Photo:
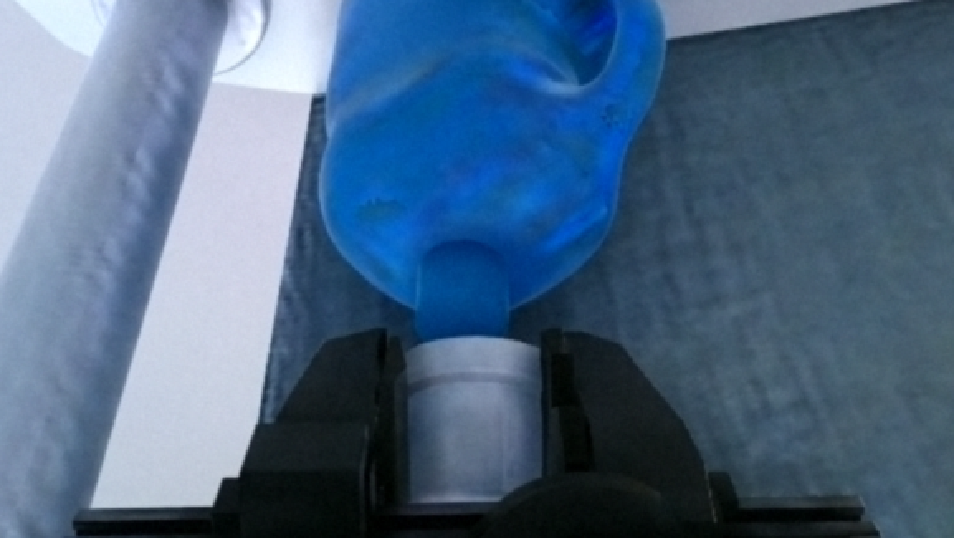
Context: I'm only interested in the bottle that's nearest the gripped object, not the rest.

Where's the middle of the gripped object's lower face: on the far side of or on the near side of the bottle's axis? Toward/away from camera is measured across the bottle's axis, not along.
Far side
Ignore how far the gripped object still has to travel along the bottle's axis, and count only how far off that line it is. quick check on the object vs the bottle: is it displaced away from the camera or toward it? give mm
away from the camera, 1.5 mm
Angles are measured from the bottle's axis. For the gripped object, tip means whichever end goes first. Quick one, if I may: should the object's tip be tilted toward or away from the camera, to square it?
Away
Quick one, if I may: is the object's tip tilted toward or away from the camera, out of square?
Toward
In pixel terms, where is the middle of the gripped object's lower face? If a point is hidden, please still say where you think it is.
[475, 365]
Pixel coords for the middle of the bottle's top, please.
[461, 324]
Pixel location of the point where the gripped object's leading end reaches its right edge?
[554, 365]
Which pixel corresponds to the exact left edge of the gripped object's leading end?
[396, 365]
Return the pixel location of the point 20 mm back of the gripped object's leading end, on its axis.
[475, 487]
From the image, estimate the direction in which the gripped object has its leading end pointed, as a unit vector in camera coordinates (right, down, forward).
[-0.01, -0.90, 0.44]
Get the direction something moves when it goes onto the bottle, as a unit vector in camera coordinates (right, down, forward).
[-0.02, -0.68, 0.73]
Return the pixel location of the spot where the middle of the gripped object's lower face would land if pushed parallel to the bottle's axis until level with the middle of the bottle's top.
[476, 330]
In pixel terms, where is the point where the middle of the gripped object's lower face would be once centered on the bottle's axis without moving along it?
[460, 358]
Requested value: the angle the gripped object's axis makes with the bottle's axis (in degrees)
21 degrees
